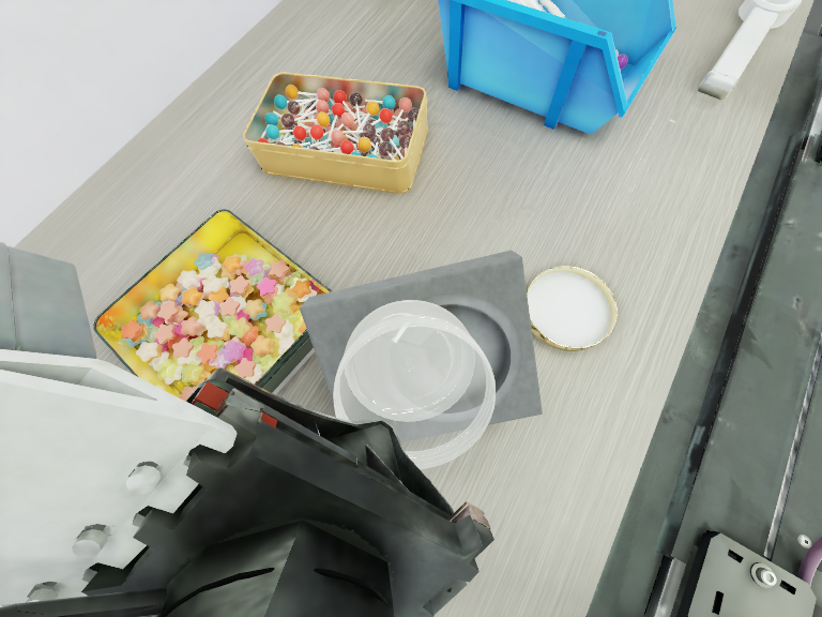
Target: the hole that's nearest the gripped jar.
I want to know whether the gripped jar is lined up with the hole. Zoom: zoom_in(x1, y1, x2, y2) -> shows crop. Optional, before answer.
zoom_in(250, 150, 640, 540)
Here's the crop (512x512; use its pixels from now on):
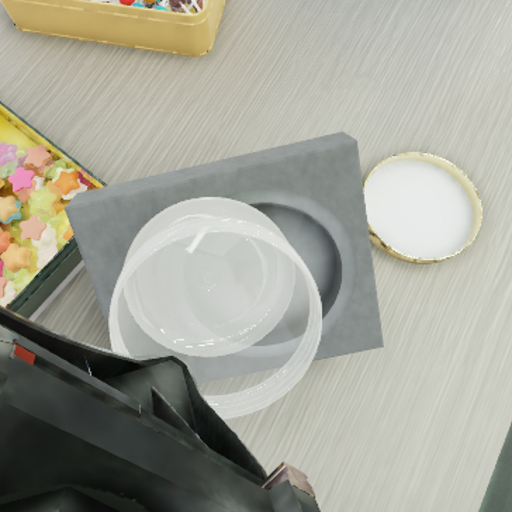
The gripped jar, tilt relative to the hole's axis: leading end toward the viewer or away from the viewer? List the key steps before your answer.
If it were straight, the gripped jar would be seen about 28° from end-on
It's seen about 24° from end-on
Its rear end leans 28 - 24 = 4° toward the viewer, so its leading end points away from the viewer
=> away
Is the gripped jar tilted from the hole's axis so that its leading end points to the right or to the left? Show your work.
Leading end at (208, 274)
50 mm back along its center line: (216, 327)
If it were straight, that would be at (209, 335)
The difference has a component of 8.9 px to the right
At about 2.59 px/mm, that's 8.9 / 2.59 = 3.4 mm
Its rear end leans asin(3.4 / 50) = 4° that way, so its leading end points to the left
=> left
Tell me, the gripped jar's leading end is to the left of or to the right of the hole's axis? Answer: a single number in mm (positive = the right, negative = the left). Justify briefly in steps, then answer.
Leading end at (208, 274), hole at (261, 278)
Gap along the axis ≈ 9.7 mm
Pushed straight in, it lands at (208, 265)
Its miss has a component of 51.1 px to the left
Scale that way ≈ 1.95 px/mm
Offset = 51.1 / 1.95 = 26.2 mm
=> -26.2
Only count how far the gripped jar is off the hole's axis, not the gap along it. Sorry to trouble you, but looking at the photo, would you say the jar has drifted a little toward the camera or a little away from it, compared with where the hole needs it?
toward
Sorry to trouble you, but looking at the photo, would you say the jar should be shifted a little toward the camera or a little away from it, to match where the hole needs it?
away
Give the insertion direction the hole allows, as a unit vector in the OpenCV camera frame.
[-0.01, -0.34, 0.94]
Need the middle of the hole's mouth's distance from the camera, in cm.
24.0 cm
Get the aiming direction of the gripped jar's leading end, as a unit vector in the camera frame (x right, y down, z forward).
[-0.07, -0.27, 0.96]
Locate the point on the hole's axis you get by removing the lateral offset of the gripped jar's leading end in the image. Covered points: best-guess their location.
(264, 288)
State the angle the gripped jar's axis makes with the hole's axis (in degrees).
5°
